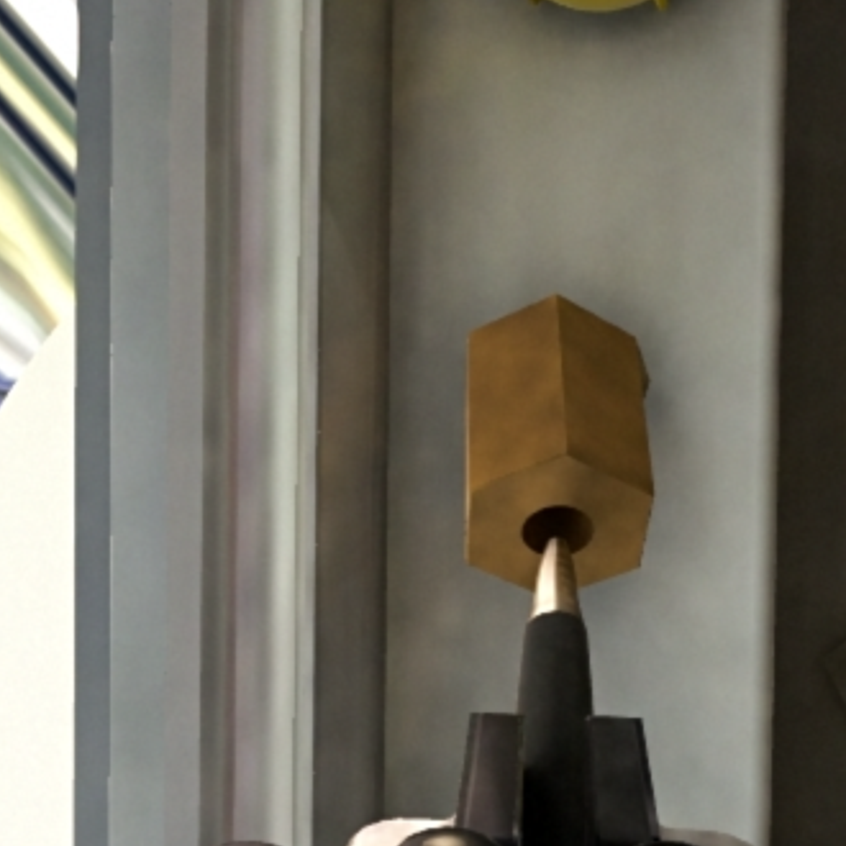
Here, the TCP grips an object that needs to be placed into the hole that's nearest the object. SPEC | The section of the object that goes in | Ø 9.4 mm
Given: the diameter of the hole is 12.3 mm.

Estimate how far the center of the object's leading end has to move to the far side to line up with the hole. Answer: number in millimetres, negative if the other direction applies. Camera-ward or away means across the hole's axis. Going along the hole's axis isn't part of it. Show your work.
Leading end at (557, 544), hole at (557, 531)
Gap along the axis ≈ 1.4 mm
Pushed straight in, it lands at (556, 538)
Its miss has a component of 7.1 px to the far side
Scale that way ≈ 4.08 px/mm
Offset = 7.1 / 4.08 = 1.7 mm
Answer: -1.7

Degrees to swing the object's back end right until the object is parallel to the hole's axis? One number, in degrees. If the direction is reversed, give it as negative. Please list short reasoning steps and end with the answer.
Leading end at (557, 544)
50 mm back along its center line: (553, 755)
If it were straight, that would be at (571, 791)
The difference has a component of 15.2 px left
At about 6.84 px/mm, that's 15.2 / 6.84 = 2.2 mm
Its back end leans asin(2.2 / 50) = 3° that way, so its leading end points right
Answer: 3

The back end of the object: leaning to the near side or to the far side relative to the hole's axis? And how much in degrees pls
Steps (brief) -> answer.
If it were straight, the object would be seen about 47° from end-on
It's seen about 37° from end-on
Its back end leans 47 - 37 = 10° to the near side, so its leading end points to the far side
Answer: near side, 10°

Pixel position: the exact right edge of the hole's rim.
(594, 529)

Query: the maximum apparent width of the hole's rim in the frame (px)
73 px

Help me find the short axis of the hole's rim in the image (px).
50 px

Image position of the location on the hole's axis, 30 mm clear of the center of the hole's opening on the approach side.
(565, 671)

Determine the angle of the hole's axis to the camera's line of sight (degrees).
46°

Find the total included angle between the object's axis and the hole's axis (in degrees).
10°
